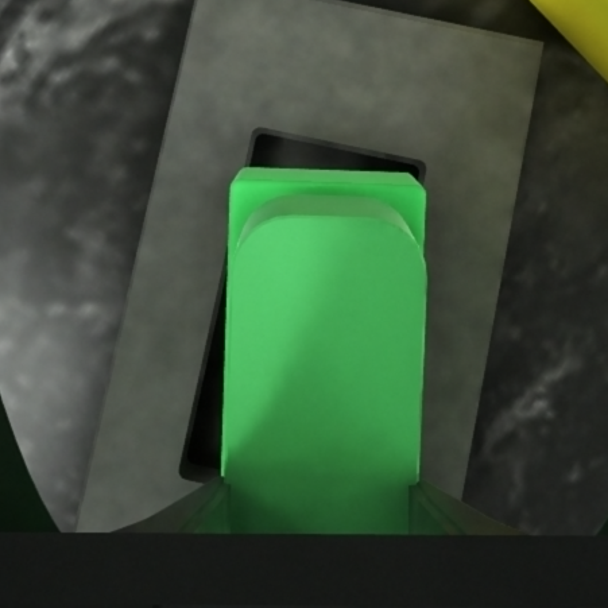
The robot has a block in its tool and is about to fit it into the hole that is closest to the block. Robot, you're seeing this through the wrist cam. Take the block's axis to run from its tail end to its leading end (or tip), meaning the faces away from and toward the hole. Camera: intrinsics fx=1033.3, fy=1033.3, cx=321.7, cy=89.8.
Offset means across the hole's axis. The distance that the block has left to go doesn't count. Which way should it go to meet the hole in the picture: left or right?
Left

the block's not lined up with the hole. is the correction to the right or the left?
to the left

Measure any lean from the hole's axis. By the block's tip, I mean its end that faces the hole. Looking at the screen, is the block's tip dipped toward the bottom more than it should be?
No

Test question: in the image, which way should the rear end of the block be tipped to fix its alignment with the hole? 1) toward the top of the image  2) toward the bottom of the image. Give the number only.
1

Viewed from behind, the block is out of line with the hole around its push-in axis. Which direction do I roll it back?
Clockwise

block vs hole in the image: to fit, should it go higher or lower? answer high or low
high

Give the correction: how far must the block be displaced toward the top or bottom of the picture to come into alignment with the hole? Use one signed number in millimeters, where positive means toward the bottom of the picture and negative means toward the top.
-4 mm

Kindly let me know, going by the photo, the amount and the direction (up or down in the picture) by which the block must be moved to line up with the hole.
Up, 4 mm
